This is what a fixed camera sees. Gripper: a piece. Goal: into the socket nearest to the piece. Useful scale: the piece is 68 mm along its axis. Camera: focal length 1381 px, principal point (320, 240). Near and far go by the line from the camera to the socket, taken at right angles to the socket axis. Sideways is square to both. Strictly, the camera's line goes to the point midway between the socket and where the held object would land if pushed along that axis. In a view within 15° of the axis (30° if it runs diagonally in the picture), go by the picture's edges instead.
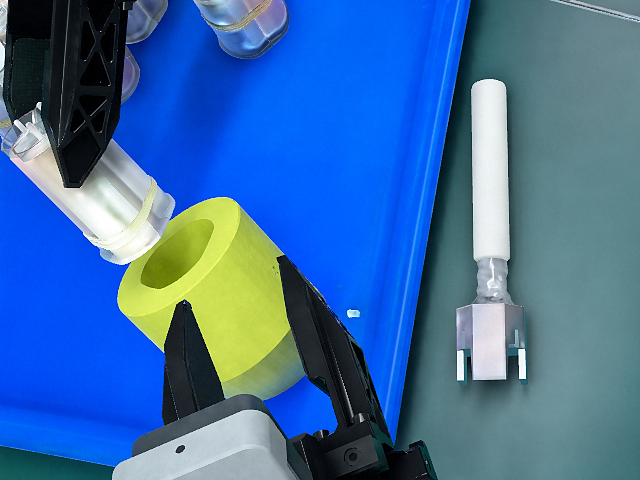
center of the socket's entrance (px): (177, 254)
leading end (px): (138, 230)
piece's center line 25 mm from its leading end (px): (99, 190)
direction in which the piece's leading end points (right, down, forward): [0.56, 0.64, 0.52]
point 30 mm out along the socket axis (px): (129, 205)
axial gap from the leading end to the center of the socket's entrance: 18 mm
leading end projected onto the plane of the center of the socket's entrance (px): (166, 258)
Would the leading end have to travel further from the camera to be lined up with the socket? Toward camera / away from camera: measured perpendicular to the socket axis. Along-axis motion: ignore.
no
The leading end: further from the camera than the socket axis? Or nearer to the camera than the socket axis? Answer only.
further
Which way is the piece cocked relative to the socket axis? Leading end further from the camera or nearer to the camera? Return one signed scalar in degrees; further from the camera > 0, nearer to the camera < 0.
4
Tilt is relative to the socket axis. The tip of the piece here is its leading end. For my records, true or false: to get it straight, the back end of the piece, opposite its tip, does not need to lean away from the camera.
False
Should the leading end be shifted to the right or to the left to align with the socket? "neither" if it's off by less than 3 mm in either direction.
right
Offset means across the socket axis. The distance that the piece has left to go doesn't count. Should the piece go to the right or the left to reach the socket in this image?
The right
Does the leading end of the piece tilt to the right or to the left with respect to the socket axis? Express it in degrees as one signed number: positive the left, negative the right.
0
